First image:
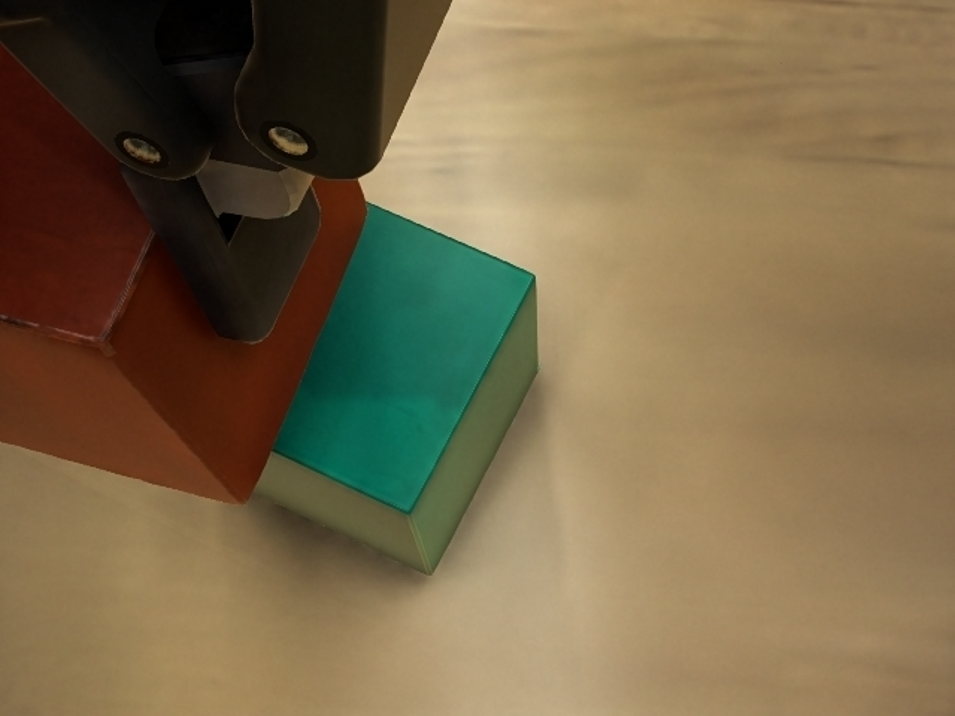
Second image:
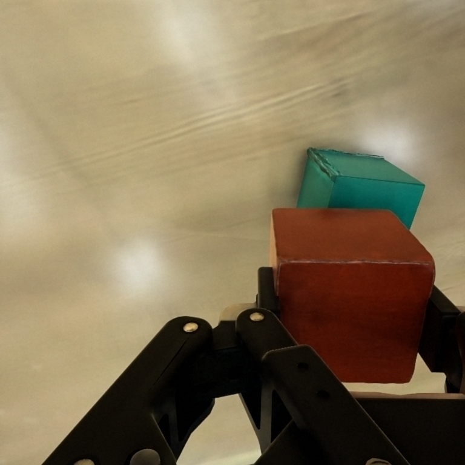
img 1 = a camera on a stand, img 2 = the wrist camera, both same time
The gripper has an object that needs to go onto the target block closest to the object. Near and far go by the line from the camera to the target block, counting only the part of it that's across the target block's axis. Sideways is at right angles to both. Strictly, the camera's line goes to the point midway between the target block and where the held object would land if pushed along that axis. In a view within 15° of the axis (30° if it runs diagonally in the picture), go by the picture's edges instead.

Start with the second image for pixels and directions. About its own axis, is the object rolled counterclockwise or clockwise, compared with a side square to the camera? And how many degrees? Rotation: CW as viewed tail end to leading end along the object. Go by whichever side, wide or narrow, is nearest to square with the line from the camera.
Clockwise, 22 degrees
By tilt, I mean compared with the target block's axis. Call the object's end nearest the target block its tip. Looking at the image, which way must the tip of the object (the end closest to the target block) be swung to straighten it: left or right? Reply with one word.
left
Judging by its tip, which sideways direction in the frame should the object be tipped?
Left
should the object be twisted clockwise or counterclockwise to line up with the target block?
clockwise
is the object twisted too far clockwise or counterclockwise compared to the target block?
counterclockwise
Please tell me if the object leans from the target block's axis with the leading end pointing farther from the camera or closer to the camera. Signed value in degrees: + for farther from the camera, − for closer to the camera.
8
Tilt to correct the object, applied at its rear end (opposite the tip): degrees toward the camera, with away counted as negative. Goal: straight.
-8°
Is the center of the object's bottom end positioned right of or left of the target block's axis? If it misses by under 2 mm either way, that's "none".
Left
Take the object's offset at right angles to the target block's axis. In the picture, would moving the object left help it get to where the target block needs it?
No
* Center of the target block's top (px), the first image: (346, 332)
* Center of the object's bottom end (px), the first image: (161, 318)
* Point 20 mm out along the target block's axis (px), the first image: (329, 280)
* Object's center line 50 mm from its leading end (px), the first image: (10, 126)
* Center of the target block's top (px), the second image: (367, 224)
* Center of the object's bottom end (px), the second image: (325, 259)
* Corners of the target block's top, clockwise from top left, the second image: (333, 174), (427, 184), (397, 267), (311, 261)
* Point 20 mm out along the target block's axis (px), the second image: (386, 243)
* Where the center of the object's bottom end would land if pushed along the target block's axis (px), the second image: (316, 246)
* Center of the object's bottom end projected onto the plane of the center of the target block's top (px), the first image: (181, 349)
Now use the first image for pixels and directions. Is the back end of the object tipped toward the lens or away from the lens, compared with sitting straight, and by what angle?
Away from the lens, 8°
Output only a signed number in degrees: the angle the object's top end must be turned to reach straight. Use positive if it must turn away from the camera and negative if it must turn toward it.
-8
